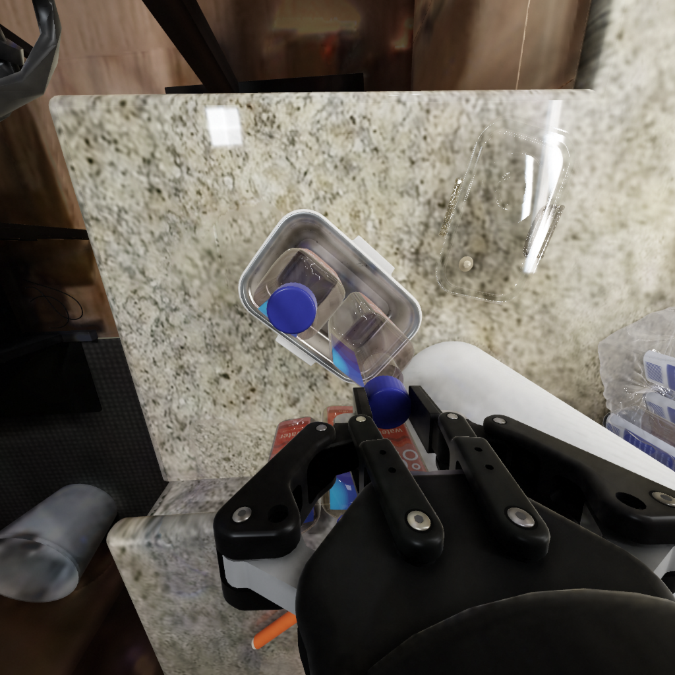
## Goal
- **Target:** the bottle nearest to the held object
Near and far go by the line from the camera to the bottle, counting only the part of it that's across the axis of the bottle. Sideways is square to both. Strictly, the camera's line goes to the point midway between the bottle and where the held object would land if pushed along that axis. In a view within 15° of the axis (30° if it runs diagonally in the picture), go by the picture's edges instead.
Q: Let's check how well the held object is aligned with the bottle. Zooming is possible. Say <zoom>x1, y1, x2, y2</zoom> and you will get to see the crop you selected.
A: <zoom>320, 330, 420, 430</zoom>
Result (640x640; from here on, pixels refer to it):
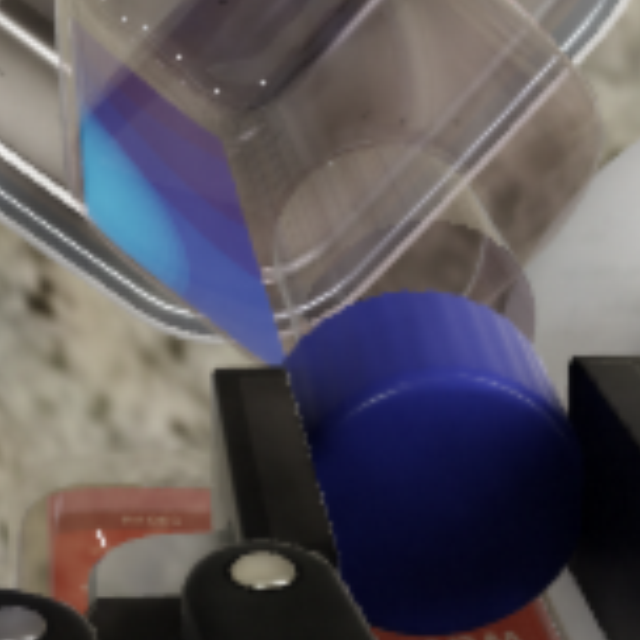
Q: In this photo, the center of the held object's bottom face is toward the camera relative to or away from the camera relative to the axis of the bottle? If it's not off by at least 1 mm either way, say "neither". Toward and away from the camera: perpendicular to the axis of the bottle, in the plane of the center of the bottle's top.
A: away
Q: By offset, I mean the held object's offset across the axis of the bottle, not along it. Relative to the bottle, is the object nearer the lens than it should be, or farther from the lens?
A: Farther
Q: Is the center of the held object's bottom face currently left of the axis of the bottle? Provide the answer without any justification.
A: yes
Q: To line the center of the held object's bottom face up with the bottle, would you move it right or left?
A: right
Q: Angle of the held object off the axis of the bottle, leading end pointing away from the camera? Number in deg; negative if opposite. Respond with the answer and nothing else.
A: 1.1
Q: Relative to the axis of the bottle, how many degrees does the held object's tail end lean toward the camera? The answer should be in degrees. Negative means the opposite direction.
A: 1.1
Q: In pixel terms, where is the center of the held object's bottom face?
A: (408, 422)
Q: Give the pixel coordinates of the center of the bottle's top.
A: (417, 330)
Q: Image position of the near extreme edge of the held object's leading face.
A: (355, 301)
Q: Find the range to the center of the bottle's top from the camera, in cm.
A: 18.6 cm
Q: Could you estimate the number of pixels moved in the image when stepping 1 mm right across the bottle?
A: 9.4
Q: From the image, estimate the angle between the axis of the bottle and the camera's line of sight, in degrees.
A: 30.5°
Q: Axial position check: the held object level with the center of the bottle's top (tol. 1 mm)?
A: no
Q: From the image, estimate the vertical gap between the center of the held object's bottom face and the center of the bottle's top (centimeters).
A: 0.46 cm
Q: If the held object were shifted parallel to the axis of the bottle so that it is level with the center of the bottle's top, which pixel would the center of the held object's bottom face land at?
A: (399, 400)
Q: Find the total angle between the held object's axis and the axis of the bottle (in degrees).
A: 1.9°
